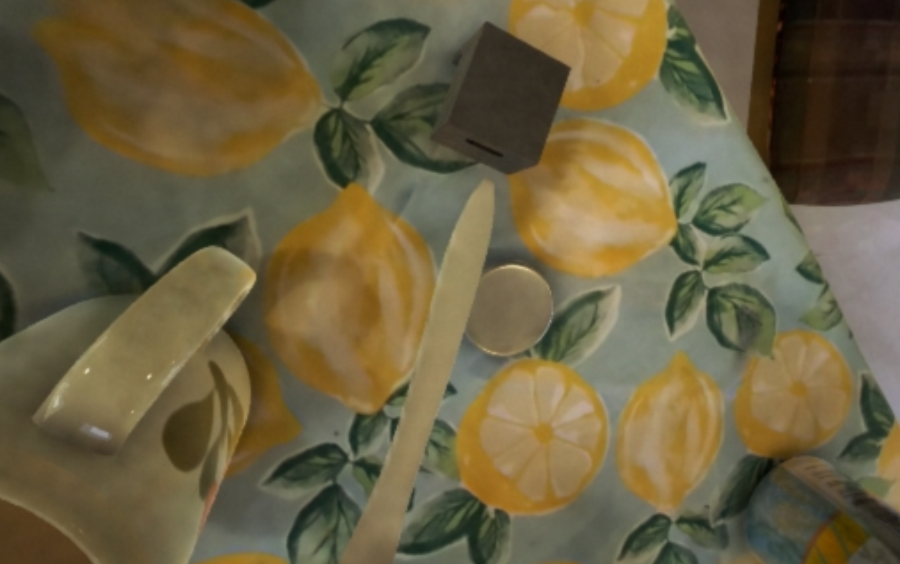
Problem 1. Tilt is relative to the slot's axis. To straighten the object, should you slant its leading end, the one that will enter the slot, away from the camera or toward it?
toward
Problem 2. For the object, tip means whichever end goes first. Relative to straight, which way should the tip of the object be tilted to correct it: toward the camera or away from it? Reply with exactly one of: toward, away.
toward
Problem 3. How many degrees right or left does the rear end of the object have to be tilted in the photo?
3° left.
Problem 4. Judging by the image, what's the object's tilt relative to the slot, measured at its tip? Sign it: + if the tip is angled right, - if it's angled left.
-3°
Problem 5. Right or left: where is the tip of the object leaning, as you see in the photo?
left
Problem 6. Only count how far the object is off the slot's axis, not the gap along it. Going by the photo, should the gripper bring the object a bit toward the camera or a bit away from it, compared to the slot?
A bit toward the camera, 4 mm.
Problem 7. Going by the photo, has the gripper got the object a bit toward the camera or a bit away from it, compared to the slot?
A bit away from the camera, 4 mm.
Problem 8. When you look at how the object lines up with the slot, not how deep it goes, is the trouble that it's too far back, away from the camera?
Yes
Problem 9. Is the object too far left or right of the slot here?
right
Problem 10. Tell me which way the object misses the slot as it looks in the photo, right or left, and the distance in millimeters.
Right, 5 millimeters
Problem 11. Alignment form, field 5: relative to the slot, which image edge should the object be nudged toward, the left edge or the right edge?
Left edge
